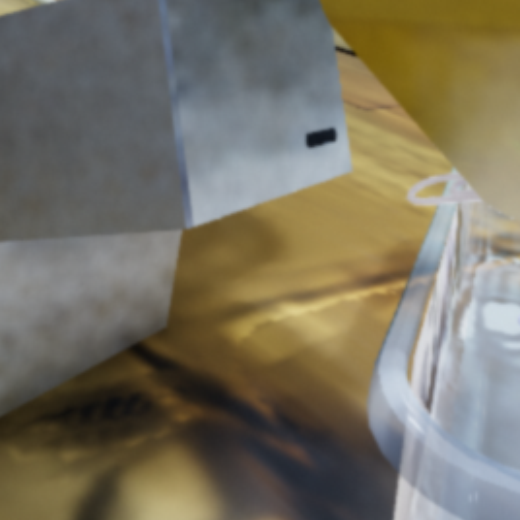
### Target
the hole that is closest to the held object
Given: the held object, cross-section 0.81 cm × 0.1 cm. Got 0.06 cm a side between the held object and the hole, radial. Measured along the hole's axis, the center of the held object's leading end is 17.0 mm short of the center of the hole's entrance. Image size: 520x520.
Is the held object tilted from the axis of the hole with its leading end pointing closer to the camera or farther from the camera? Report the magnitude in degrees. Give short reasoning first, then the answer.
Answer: Leading end at (409, 191)
10 mm back along its center line: (472, 185)
If it were straight, that would be at (474, 186)
The difference has a component of 2.1 px closer to the camera
At about 2.61 px/mm, that's 2.1 / 2.61 = 0.8 mm
Its tail end leans asin(0.8 / 10) = 5° that way, so its leading end points farther from the camera
Answer: Farther, 5 degrees
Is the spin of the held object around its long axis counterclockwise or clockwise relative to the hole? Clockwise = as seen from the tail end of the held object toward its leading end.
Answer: Counterclockwise
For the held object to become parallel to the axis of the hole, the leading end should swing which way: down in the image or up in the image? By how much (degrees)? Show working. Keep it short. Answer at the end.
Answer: Leading end at (409, 191)
10 mm back along its center line: (472, 185)
If it were straight, that would be at (474, 186)
The difference has a component of 1.4 px up in the image
At about 7.51 px/mm, that's 1.4 / 7.51 = 0.2 mm
Its tail end leans asin(0.2 / 10) = 1° that way, so its leading end points down in the image
Answer: Up, 1 degree
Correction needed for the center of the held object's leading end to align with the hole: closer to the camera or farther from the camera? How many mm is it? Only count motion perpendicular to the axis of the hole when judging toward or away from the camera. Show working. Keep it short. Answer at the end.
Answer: Leading end at (409, 191), hole at (321, 137)
Gap along the axis ≈ 17.0 mm
Pushed straight in, it lands at (309, 200)
Its miss has a component of 17.4 px closer to the camera
Scale that way ≈ 3.56 px/mm
Offset = 17.4 / 3.56 = 4.9 mm
Answer: Farther, 4.9 mm
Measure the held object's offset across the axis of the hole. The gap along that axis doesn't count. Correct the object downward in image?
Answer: No
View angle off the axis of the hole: 57 degrees
